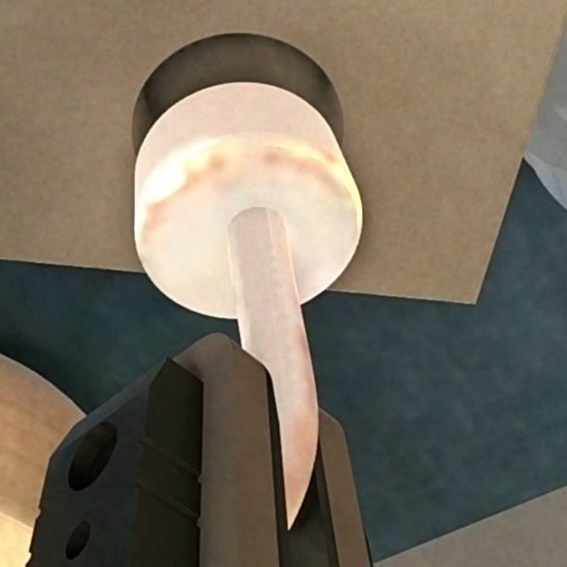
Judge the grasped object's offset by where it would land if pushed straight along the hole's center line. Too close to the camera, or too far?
Too far.
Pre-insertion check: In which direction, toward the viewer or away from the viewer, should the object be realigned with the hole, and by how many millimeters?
Toward the viewer, 4.7 mm
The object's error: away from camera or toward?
Away from the camera.
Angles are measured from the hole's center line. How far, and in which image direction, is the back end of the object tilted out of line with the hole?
4° to the right
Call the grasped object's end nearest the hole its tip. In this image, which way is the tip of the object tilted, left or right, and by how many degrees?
Left, 4 degrees
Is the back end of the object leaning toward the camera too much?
No
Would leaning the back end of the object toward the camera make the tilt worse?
No
